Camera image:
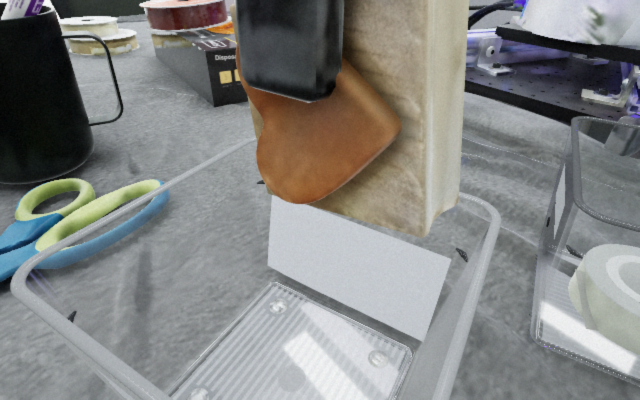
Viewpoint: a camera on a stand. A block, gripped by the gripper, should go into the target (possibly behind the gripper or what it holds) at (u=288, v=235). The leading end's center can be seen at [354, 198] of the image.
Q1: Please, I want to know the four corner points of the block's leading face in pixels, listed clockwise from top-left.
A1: [266, 194], [309, 171], [459, 203], [424, 240]
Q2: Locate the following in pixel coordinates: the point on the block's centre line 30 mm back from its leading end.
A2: [345, 85]
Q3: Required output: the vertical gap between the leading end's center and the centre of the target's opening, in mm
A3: 10 mm
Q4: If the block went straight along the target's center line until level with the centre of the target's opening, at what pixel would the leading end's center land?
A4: [351, 227]
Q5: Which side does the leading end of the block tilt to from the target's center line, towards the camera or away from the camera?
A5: towards
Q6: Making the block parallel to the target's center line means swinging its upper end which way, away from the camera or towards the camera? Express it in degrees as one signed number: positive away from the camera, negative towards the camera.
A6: -9
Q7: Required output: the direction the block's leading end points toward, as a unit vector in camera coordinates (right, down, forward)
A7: [0.11, 0.89, 0.43]
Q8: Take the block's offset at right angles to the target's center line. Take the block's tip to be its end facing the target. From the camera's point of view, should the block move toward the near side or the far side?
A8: Toward the near side.
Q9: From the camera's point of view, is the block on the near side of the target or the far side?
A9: The far side.
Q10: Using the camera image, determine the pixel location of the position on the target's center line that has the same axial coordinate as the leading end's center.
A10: [287, 206]
